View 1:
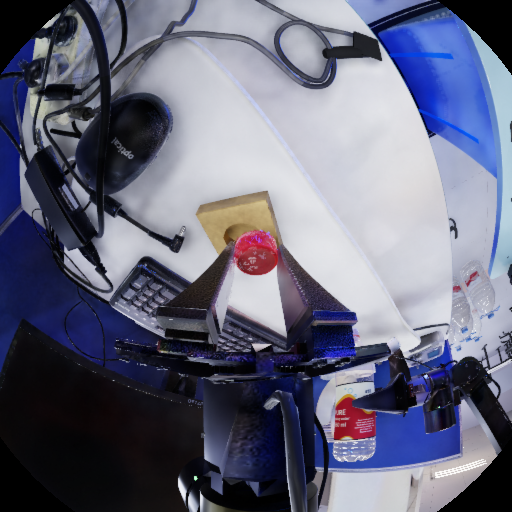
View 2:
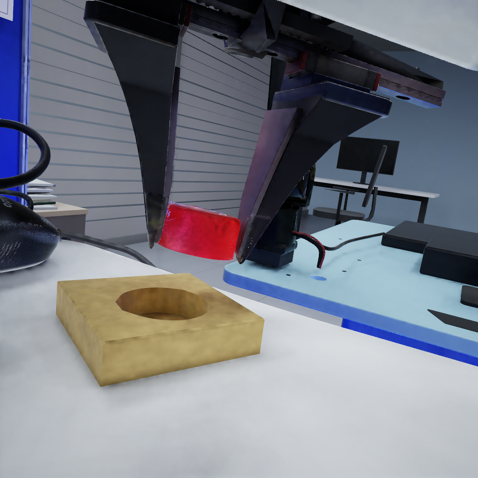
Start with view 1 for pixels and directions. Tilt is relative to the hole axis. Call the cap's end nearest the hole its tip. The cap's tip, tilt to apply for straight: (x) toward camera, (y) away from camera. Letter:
x
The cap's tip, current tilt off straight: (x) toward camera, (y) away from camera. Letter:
y
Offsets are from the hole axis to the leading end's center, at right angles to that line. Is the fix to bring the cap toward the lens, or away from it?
Away from the lens, 13 mm.
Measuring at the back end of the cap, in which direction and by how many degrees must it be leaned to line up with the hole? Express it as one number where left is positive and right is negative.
+7°
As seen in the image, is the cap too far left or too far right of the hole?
Too far right
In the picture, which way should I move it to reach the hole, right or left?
left
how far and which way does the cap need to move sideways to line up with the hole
10 mm left
